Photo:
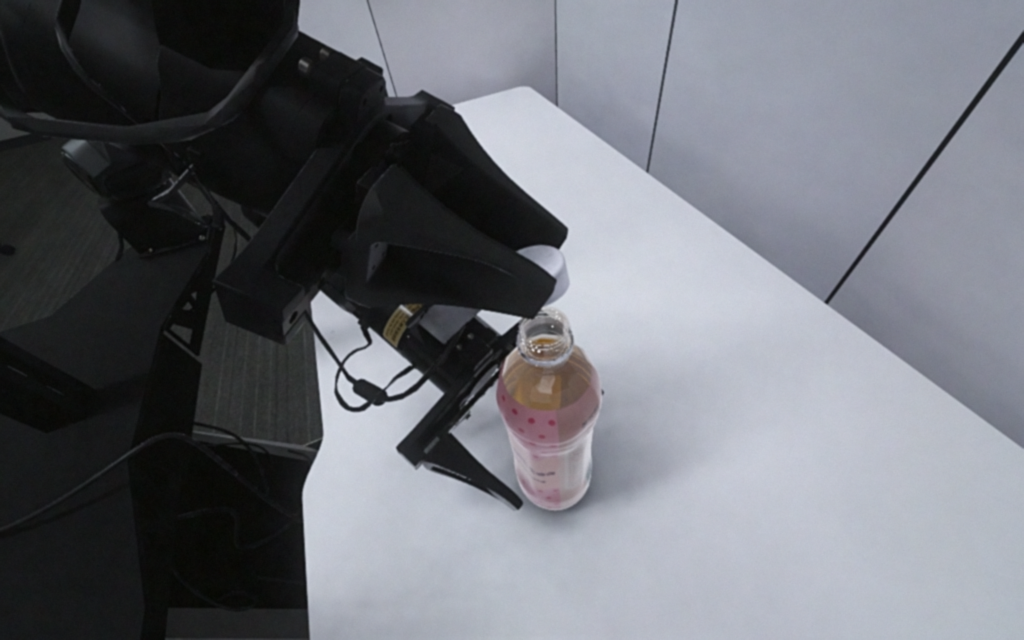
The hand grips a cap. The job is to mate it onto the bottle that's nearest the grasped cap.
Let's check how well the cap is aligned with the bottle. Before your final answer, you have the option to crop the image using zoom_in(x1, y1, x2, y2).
zoom_in(460, 210, 590, 340)
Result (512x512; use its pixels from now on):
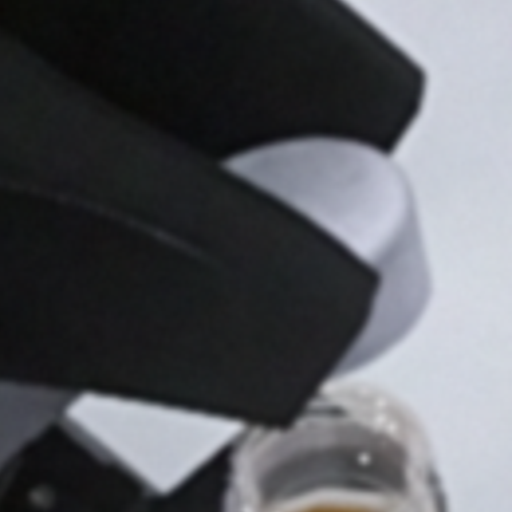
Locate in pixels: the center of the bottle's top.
(334, 452)
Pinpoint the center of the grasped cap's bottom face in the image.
(302, 302)
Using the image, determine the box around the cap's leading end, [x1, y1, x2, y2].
[176, 221, 432, 393]
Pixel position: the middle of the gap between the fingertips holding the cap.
(362, 240)
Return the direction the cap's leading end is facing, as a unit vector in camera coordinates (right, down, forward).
[0.27, 0.71, 0.65]
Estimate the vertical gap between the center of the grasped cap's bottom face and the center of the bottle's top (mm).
25.2
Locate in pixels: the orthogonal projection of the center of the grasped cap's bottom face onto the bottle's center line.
(325, 311)
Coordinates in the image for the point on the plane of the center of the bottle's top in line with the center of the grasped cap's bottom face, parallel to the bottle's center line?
(313, 442)
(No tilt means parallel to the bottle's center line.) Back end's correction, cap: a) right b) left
a
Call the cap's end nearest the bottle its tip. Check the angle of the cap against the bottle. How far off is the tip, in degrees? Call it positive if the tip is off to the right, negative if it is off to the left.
+10°
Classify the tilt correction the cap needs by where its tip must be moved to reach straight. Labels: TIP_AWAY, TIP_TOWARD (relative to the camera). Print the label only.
TIP_AWAY
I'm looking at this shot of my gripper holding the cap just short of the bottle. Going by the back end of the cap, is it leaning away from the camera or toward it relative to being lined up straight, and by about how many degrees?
Away from the camera, 7°
